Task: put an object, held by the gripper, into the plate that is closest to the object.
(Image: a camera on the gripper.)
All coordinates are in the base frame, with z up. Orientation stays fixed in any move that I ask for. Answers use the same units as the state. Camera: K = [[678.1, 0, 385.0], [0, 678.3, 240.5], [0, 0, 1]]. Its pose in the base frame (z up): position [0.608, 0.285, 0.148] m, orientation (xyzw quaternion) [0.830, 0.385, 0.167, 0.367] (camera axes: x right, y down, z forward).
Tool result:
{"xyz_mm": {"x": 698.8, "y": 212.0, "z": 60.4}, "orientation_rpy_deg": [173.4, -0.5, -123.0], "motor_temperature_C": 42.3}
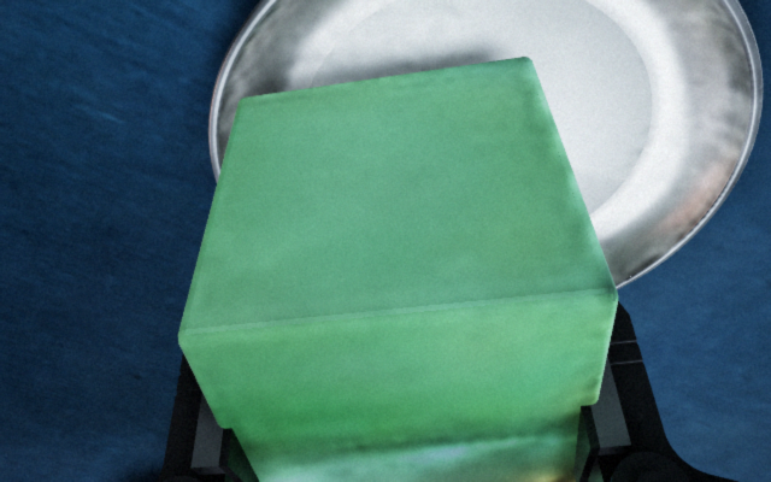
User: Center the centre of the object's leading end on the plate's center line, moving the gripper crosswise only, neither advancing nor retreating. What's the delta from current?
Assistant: {"x": 12.8, "y": 17.0, "z": 0.0}
